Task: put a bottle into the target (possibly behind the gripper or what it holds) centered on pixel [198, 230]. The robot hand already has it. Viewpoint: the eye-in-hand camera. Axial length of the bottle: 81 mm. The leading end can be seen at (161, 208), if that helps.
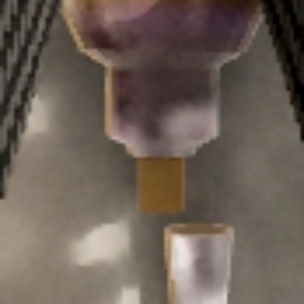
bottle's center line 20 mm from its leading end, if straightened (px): (161, 81)
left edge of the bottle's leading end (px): (137, 208)
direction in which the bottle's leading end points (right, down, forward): [-0.01, 1.00, 0.01]
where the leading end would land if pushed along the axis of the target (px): (161, 225)
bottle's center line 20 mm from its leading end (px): (162, 81)
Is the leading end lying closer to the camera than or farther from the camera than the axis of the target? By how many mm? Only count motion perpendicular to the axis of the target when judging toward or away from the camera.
Can't tell exactly from this view: somewhere between 1 mm farther and 13 mm farther. A closer look or another angle would help.
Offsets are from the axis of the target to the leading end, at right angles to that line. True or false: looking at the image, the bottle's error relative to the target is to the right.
False
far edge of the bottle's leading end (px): (162, 204)
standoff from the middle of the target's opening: 3 mm
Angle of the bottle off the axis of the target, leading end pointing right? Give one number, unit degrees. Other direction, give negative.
0
